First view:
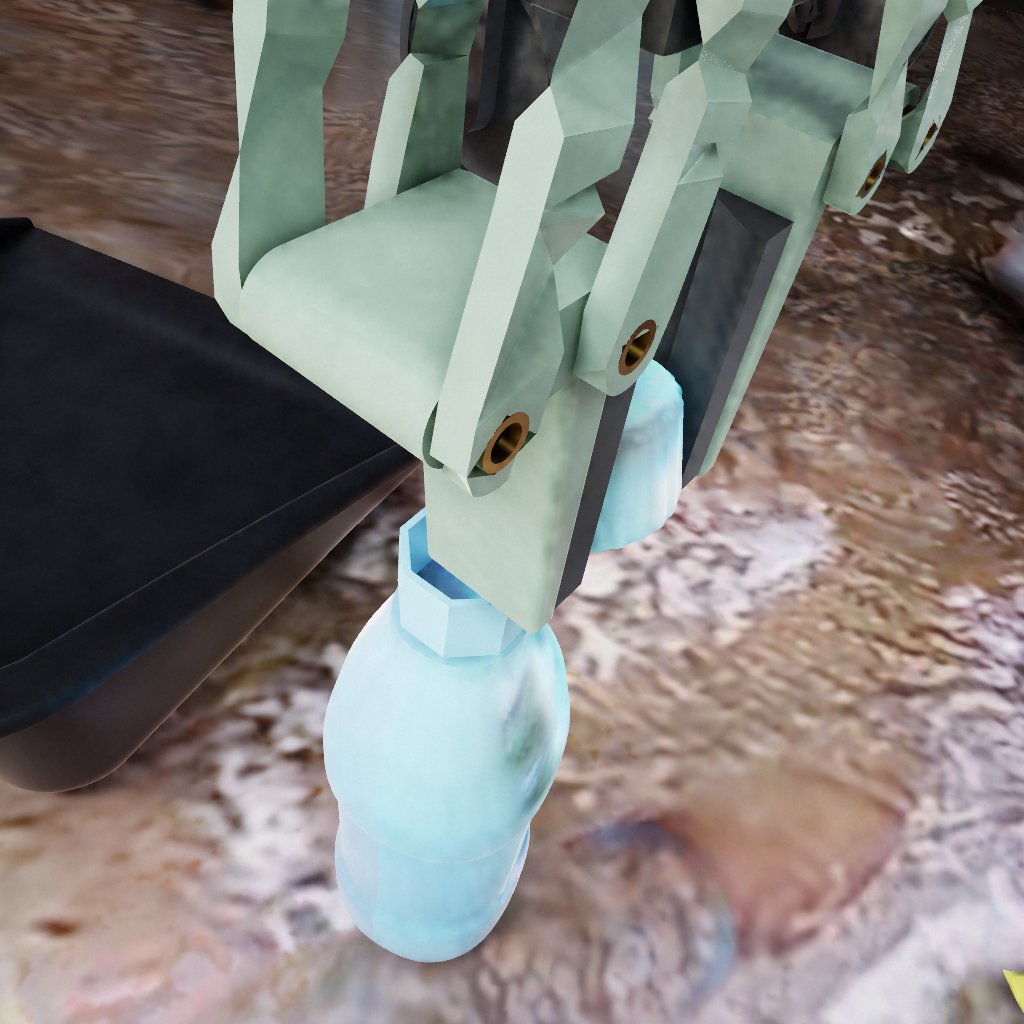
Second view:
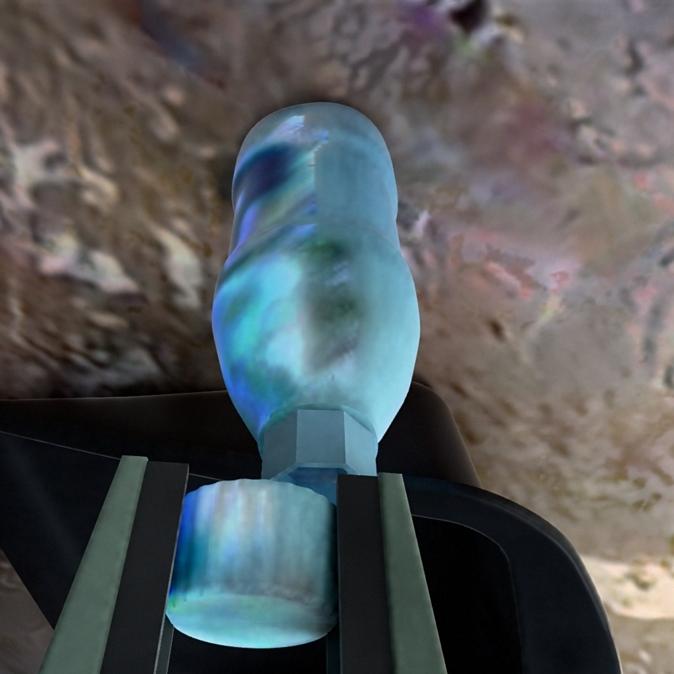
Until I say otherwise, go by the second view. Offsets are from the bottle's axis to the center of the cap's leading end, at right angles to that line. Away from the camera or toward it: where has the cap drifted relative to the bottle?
Toward it
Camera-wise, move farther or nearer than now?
Farther
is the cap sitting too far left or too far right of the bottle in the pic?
too far left
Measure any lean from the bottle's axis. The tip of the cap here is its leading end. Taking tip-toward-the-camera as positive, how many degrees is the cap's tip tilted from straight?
15 degrees
